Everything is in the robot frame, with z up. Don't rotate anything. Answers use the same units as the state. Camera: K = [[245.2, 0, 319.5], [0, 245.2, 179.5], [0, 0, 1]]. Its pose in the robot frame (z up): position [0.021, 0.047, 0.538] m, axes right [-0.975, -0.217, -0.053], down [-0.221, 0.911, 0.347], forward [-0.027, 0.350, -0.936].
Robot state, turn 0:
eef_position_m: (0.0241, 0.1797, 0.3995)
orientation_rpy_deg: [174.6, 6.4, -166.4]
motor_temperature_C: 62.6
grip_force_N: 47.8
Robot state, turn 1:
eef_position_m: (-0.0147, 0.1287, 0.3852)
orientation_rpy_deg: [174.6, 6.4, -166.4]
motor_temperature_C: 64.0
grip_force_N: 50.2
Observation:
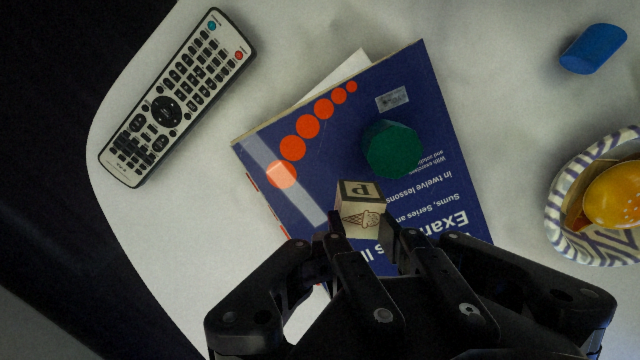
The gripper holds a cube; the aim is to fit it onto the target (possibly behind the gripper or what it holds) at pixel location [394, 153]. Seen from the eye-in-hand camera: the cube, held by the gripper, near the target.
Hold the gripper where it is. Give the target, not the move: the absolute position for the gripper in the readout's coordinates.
(-0.0147, 0.1287, 0.3852)
